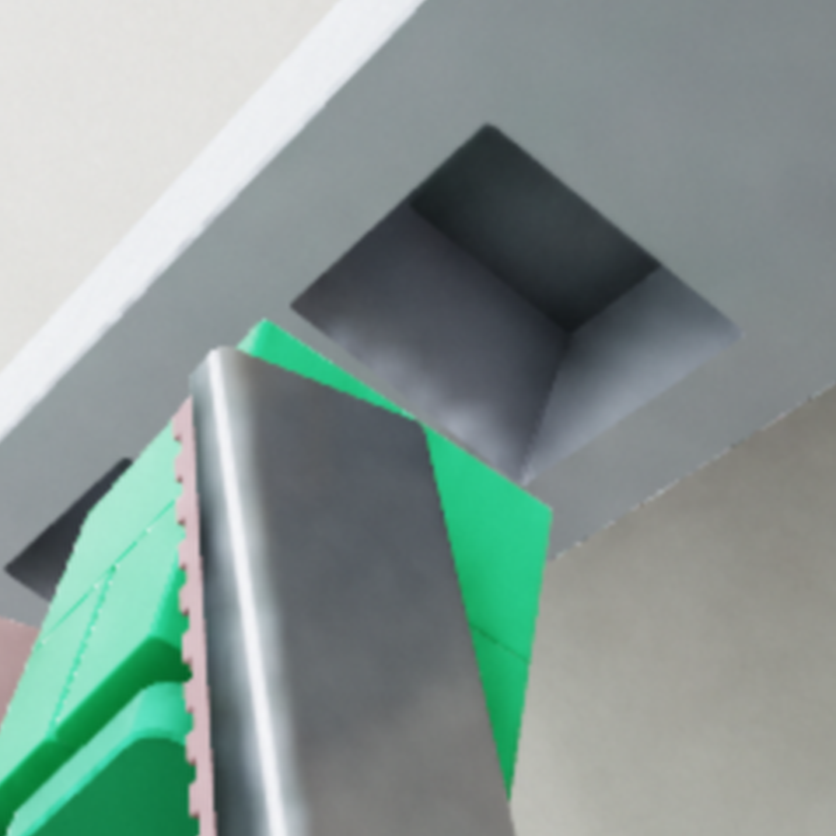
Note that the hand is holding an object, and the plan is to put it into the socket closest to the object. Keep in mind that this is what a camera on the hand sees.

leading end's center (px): (311, 513)
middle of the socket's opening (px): (507, 319)
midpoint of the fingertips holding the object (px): (170, 558)
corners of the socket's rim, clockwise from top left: (287, 305), (488, 120), (747, 334), (522, 486)
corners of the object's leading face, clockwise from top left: (264, 315), (555, 511), (350, 682), (85, 516)
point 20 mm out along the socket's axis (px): (460, 454)
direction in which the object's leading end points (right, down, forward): [0.23, -0.67, 0.71]
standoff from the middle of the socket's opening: 29 mm
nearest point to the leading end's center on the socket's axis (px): (437, 522)
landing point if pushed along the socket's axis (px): (391, 316)
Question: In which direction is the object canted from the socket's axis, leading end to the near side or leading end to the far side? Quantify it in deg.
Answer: 5° to the far side
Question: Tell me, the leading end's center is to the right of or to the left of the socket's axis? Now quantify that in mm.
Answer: 11 mm left
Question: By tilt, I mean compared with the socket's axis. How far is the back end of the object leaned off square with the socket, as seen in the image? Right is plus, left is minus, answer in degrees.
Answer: 5°
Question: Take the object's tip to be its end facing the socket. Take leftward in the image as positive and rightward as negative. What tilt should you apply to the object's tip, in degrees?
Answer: -5°
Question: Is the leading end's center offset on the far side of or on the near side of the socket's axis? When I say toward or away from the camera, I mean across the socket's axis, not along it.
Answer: far side
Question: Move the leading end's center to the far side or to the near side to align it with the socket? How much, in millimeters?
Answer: 5 mm to the near side
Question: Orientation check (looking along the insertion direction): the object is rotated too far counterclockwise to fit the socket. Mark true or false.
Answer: True
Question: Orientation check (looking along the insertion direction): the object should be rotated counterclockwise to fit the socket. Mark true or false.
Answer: False
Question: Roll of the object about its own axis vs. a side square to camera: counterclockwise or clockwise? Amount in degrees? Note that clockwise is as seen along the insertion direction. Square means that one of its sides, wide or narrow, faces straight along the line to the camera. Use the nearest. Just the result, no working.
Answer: 23° clockwise
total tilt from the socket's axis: 7°
